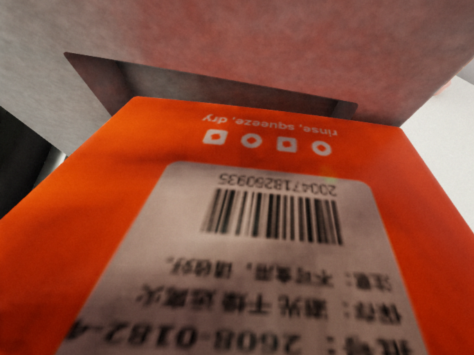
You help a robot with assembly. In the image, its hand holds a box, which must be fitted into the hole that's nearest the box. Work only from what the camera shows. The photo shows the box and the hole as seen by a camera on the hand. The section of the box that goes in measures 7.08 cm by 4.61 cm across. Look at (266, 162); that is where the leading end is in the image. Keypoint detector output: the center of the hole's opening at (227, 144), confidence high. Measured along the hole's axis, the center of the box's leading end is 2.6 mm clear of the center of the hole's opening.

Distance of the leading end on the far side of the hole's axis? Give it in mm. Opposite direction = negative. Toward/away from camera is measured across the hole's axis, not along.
+2.8
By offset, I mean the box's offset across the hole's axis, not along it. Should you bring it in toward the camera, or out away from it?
In toward the camera
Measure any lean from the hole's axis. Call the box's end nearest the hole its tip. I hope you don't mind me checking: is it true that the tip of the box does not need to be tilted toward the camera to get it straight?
No
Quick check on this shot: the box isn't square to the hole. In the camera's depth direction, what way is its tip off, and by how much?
Away from the camera, 1.6°
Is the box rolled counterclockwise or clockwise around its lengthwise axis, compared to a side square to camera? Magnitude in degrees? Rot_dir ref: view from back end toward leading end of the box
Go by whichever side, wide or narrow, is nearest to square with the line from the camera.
3.8 deg clockwise
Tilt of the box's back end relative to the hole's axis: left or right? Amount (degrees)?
0.2 deg left
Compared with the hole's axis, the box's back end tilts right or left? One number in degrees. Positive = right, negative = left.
-0.2
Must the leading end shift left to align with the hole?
yes
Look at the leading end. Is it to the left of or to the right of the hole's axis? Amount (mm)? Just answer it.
15.1 mm right
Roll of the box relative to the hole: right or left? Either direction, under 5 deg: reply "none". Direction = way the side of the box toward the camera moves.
none
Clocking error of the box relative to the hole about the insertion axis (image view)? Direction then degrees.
CCW 2.4 deg
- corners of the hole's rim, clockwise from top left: (59, 48), (364, 104), (302, 188), (149, 168)
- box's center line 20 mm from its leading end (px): (262, 215)
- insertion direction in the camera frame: [0.07, -0.80, 0.59]
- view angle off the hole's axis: 49.3 deg
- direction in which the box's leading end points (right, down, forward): [0.06, -0.78, 0.62]
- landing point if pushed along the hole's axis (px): (267, 157)
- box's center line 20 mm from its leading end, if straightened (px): (262, 216)
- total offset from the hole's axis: 15.4 mm
